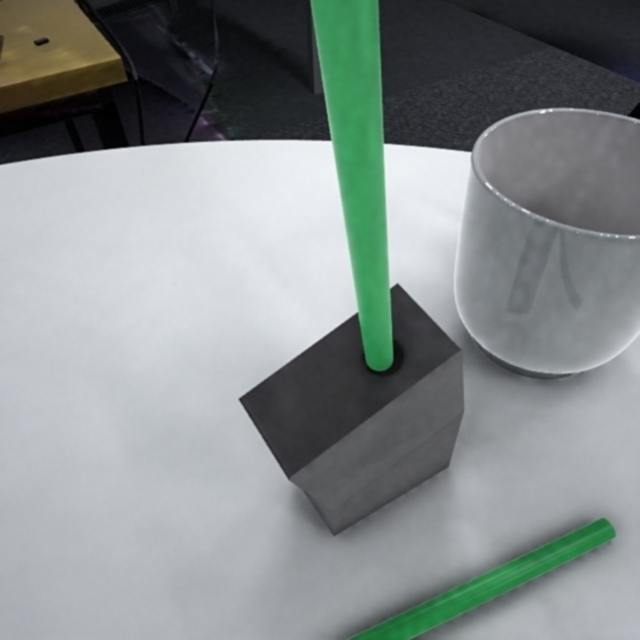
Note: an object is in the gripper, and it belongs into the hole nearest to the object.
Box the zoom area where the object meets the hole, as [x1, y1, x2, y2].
[320, 300, 440, 420]
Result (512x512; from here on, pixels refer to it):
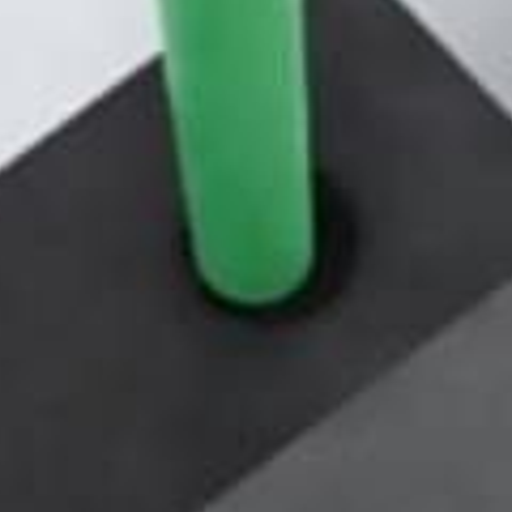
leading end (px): (253, 247)
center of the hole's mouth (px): (269, 242)
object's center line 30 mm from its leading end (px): (233, 32)
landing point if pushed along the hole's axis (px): (259, 265)
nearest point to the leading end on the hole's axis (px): (263, 224)
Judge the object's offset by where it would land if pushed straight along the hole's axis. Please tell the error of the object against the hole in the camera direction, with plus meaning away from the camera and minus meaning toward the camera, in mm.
-1.3 mm
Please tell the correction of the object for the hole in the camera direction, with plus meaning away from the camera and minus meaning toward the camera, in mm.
+1.3 mm
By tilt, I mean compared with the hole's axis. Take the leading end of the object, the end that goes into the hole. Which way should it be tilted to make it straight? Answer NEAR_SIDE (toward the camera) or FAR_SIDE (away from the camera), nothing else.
NEAR_SIDE
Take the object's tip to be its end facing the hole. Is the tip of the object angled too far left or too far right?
Too far left
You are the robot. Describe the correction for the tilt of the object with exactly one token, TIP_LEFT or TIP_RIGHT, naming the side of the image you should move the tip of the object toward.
TIP_RIGHT
